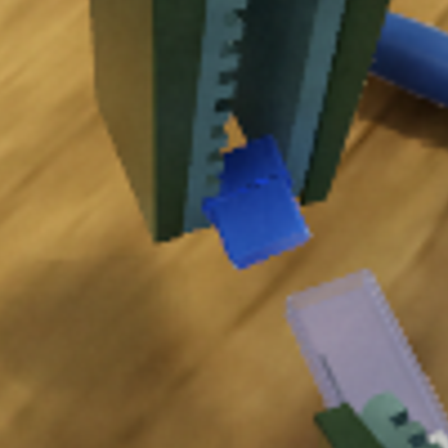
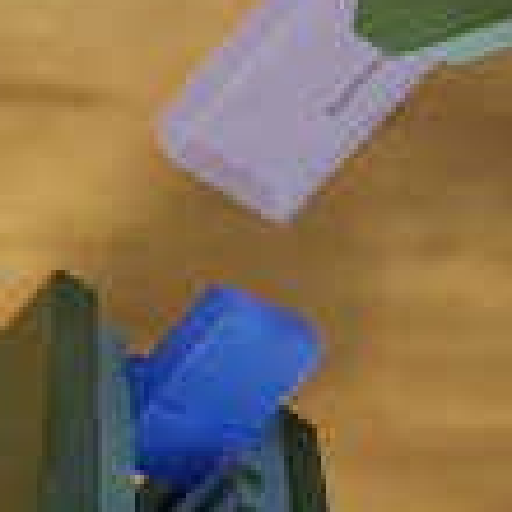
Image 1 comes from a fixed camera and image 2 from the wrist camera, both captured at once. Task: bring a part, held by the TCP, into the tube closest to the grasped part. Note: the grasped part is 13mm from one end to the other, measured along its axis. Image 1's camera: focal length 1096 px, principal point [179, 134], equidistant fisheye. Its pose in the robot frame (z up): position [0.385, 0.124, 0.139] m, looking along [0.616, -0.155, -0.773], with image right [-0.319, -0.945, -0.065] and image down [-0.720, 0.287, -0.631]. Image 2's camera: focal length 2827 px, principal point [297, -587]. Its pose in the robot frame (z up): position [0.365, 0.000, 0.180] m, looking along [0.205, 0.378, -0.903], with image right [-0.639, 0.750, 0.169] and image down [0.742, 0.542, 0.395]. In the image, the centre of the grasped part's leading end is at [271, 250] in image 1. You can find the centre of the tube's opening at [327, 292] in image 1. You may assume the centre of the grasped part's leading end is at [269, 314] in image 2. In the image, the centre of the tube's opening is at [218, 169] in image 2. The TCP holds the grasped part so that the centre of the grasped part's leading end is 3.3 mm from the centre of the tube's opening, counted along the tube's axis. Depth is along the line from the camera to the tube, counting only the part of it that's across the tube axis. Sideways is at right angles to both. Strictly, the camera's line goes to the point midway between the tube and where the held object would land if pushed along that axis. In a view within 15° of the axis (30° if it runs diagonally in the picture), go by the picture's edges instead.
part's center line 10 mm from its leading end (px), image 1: [240, 178]
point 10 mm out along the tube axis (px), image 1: [294, 225]
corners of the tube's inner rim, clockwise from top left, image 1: [289, 297], [365, 270], [363, 287], [288, 313]
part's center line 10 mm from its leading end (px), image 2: [174, 427]
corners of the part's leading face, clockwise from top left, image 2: [209, 275], [306, 315], [328, 352], [230, 313]
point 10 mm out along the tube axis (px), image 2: [124, 271]
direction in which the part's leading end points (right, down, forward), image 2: [0.62, -0.77, -0.11]
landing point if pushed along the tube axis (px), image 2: [301, 279]
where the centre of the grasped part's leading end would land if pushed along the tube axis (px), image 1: [282, 274]

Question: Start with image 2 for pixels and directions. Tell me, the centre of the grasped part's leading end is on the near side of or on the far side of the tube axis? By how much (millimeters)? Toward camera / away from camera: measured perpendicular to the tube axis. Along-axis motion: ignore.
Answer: near side, 3.0 mm

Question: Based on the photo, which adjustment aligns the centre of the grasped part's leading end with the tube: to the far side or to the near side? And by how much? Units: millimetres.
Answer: far side, 3.0 mm

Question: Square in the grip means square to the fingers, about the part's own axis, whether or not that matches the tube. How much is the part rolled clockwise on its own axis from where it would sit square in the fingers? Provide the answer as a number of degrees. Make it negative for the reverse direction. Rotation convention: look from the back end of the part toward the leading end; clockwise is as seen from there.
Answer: 21.0

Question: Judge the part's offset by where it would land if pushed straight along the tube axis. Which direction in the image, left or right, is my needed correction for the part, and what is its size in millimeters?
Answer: Left, 8.8 mm

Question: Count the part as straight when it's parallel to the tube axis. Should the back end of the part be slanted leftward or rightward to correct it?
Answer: It should be slanted leftward.

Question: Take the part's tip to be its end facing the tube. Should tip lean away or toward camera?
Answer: toward

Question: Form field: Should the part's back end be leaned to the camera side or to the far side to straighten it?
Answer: The back end should be leaned 5.2° to the far side.
